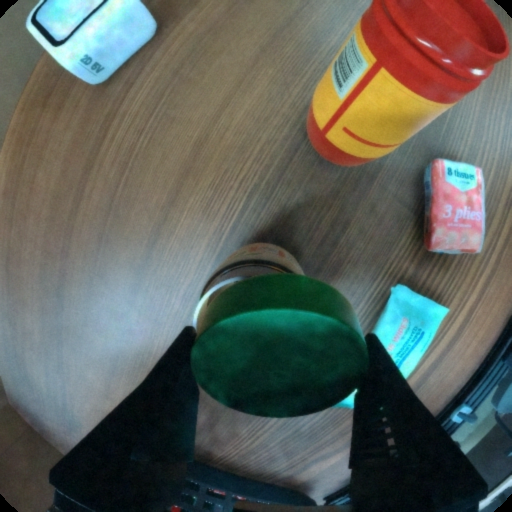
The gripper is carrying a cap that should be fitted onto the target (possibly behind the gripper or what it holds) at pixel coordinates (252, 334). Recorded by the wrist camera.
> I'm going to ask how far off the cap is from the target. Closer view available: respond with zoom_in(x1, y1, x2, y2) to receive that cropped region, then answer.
zoom_in(150, 130, 440, 420)
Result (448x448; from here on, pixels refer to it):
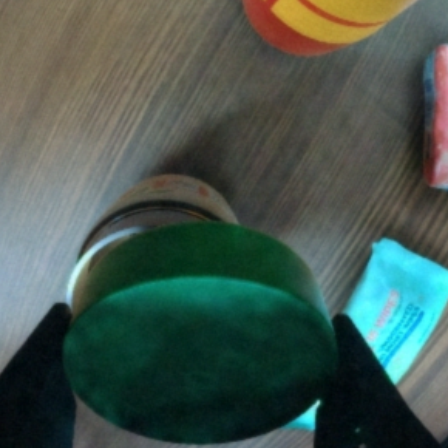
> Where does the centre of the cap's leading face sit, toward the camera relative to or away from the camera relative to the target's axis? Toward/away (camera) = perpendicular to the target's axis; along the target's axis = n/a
Toward
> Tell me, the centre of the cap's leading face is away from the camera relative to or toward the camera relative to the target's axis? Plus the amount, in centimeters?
Toward, 0.4 cm
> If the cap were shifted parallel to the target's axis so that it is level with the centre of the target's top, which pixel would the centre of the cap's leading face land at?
[200, 306]
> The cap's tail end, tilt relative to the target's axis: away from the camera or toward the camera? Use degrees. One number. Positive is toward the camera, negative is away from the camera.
-14
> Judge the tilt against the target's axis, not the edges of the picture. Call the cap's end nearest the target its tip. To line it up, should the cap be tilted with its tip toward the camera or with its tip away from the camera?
Tilt it 14° with its tip away from the camera.
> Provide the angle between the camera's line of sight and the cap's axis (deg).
45°
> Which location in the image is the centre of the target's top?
[158, 316]
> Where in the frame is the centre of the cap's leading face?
[200, 327]
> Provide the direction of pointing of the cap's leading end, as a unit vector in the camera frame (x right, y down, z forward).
[0.09, -0.42, 0.90]
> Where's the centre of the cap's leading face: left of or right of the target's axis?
Right
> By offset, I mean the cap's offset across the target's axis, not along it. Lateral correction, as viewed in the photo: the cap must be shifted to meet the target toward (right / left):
Left
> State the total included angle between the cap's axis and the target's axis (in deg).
14°
